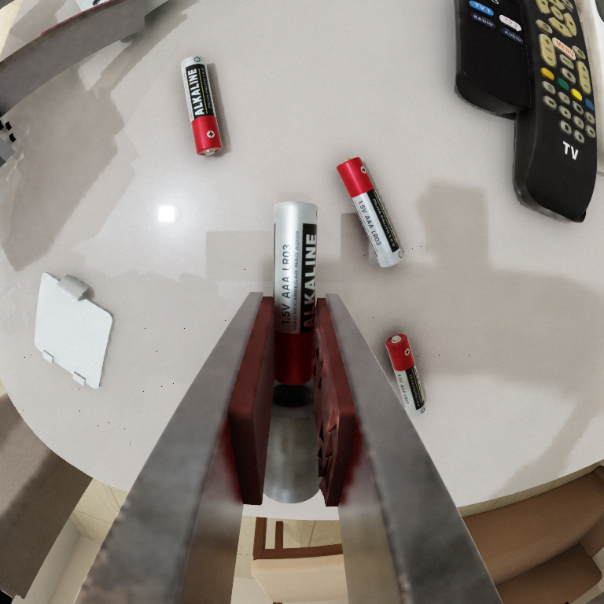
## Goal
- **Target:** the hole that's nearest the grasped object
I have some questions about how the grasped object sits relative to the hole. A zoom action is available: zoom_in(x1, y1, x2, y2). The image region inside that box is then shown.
zoom_in(180, 230, 410, 460)
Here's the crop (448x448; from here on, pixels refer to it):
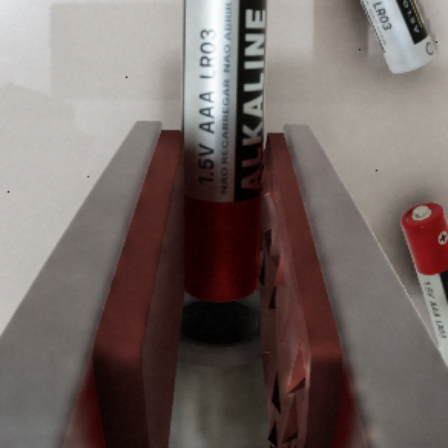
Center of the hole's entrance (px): (216, 320)
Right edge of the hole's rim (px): (258, 321)
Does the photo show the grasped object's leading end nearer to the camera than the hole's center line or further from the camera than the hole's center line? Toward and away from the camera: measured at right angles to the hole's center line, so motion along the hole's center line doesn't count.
Further
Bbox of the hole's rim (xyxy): [175, 299, 257, 344]
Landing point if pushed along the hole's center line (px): (219, 311)
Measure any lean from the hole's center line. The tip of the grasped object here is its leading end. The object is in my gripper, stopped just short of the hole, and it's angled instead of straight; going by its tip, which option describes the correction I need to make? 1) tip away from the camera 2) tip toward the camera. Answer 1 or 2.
1
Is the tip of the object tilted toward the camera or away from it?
toward
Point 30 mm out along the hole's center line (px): (221, 97)
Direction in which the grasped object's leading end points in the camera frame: [-0.02, 0.98, 0.20]
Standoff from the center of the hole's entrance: 2.9 mm
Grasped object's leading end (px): (219, 293)
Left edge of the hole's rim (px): (174, 319)
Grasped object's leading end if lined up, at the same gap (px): (216, 302)
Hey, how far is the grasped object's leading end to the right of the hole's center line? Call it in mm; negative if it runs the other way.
0.3
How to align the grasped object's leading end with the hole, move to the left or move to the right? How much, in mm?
0.3 mm left
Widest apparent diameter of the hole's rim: 83 px
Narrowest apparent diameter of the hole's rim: 45 px
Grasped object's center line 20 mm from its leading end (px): (222, 147)
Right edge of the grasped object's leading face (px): (257, 294)
